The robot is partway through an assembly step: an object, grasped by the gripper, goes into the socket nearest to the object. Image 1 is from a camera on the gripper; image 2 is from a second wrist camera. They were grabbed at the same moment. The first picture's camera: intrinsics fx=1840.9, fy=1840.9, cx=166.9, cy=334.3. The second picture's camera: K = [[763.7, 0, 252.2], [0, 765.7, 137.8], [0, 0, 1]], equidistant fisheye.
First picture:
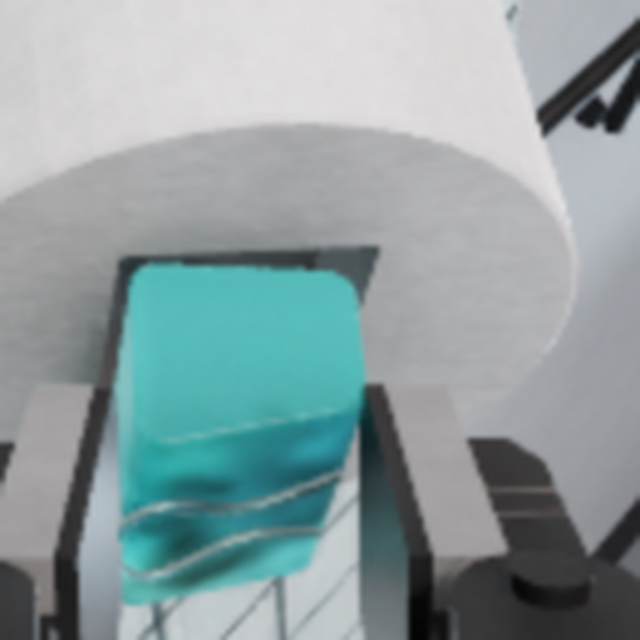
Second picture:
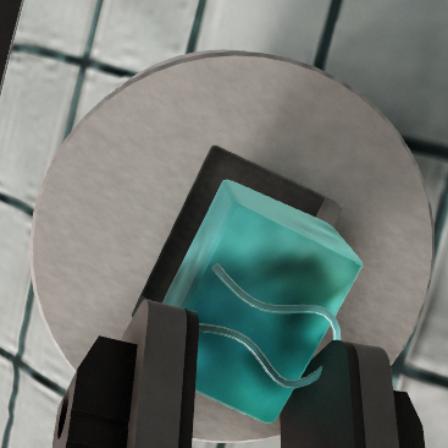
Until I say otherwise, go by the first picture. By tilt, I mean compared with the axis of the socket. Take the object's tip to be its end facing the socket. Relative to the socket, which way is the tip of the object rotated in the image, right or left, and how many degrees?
Right, 5.2 degrees

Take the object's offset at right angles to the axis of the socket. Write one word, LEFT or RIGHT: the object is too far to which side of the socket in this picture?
LEFT

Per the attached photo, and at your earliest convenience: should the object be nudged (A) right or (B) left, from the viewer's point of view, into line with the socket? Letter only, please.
A

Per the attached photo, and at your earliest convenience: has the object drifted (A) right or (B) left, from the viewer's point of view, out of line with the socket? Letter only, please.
B

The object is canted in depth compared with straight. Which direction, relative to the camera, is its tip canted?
Away from the camera

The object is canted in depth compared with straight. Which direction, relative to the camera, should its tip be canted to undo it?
Toward the camera

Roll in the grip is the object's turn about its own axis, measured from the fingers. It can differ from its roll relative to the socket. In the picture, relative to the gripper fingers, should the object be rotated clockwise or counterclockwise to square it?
It should be rotated counterclockwise.

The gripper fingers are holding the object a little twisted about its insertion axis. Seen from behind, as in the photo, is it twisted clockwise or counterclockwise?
Clockwise

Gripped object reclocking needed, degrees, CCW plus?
+8.1°

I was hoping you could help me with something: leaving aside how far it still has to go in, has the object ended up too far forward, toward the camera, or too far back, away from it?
forward
